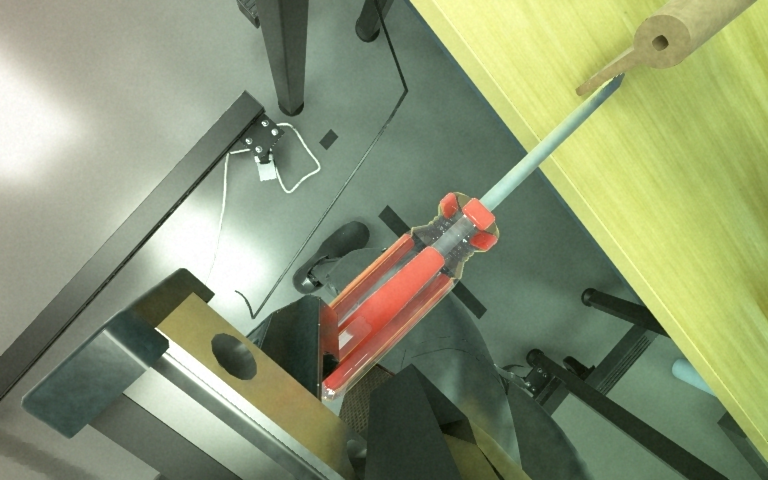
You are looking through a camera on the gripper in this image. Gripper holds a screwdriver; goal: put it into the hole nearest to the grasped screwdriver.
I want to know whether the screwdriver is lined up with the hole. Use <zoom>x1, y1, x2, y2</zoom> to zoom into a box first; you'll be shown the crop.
<zoom>550, 0, 700, 150</zoom>
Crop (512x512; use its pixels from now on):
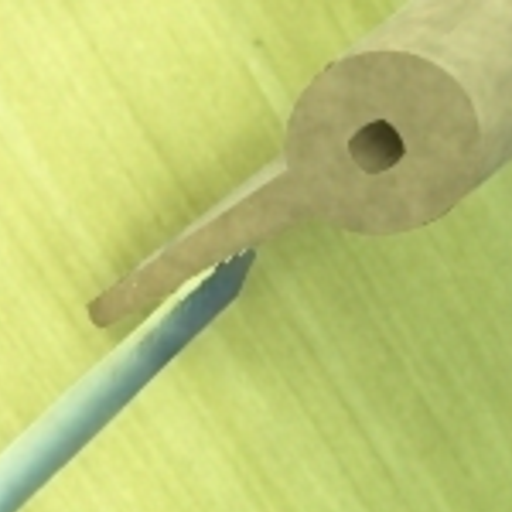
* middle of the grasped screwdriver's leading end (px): [249, 253]
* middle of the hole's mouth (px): [376, 147]
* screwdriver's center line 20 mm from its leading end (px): [131, 365]
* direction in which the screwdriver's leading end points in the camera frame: [0.73, -0.67, 0.12]
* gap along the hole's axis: 20.7 mm
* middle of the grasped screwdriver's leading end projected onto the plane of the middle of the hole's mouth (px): [379, 150]
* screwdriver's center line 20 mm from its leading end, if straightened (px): [119, 355]
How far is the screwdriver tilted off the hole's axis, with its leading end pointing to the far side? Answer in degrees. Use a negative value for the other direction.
1
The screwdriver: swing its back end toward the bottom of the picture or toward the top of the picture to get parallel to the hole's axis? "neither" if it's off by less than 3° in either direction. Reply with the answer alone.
up
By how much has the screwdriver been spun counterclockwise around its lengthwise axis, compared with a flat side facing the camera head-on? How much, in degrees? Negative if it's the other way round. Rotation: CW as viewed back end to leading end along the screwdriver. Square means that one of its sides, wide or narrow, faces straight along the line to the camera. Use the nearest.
-18
